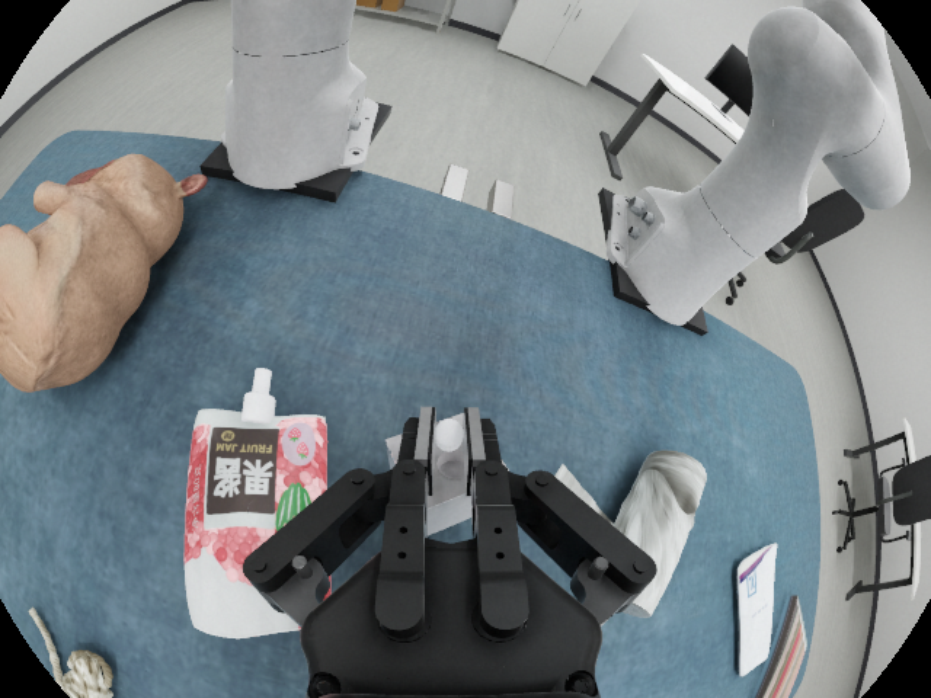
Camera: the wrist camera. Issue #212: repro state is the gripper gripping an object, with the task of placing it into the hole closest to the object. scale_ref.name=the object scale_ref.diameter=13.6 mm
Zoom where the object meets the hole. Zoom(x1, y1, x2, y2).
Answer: zoom(370, 360, 520, 510)
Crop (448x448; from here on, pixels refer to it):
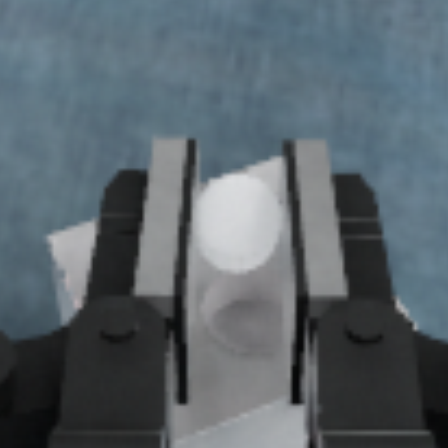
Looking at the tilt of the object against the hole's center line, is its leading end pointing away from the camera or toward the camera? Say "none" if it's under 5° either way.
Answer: away
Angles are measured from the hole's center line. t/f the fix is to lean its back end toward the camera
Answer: false
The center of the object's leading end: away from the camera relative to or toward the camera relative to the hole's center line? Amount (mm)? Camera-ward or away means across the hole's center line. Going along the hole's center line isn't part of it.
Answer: away, 6.7 mm
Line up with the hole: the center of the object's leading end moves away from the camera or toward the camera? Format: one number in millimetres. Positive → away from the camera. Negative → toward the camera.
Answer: -6.7
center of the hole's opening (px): [254, 308]
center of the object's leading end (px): [236, 234]
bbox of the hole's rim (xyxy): [202, 266, 306, 352]
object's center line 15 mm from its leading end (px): [238, 218]
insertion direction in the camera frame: [-0.05, 0.77, 0.64]
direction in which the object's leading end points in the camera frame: [-0.06, 0.40, 0.91]
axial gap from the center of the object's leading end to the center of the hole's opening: 13.0 mm
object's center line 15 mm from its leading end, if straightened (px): [238, 179]
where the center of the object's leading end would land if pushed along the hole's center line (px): [235, 276]
